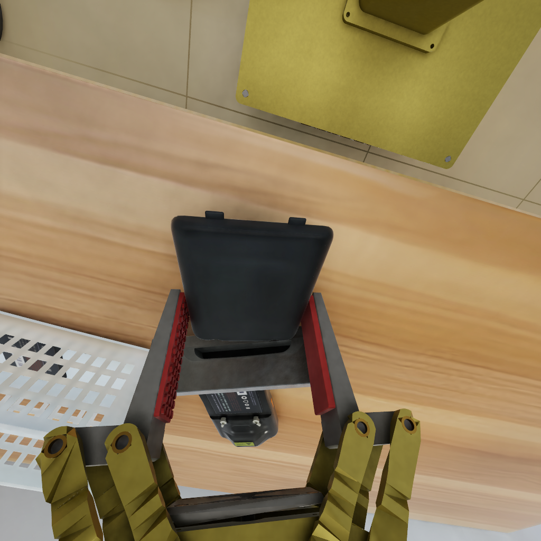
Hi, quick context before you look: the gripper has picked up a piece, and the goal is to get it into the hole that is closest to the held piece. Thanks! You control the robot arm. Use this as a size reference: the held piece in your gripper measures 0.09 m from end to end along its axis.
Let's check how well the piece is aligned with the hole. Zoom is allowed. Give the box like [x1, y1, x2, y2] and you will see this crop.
[60, 140, 370, 450]
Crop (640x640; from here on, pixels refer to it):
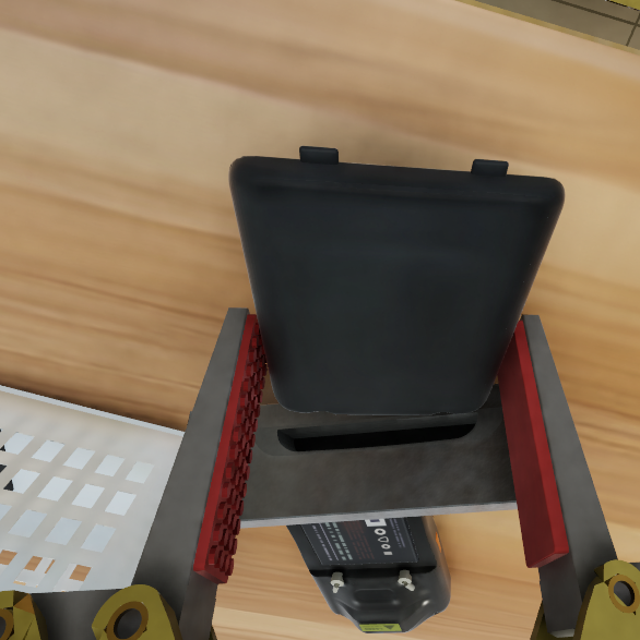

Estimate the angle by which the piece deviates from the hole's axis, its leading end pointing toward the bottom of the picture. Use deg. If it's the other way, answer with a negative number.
14

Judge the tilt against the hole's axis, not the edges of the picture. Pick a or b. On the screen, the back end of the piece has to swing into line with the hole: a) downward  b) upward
a

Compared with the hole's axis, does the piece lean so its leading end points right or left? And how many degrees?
Left, 15 degrees

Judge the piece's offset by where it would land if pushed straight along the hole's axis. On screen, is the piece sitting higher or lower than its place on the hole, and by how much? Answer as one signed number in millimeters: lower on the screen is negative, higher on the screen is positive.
+5.6 mm

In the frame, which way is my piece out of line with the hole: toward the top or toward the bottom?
top
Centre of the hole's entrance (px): [375, 433]
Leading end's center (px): [382, 408]
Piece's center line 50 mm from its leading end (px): [393, 304]
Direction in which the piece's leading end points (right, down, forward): [-0.12, 0.70, 0.71]
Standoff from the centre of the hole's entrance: 9.6 mm
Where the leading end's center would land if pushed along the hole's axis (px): [389, 415]
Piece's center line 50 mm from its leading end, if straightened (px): [333, 348]
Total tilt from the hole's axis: 20 degrees
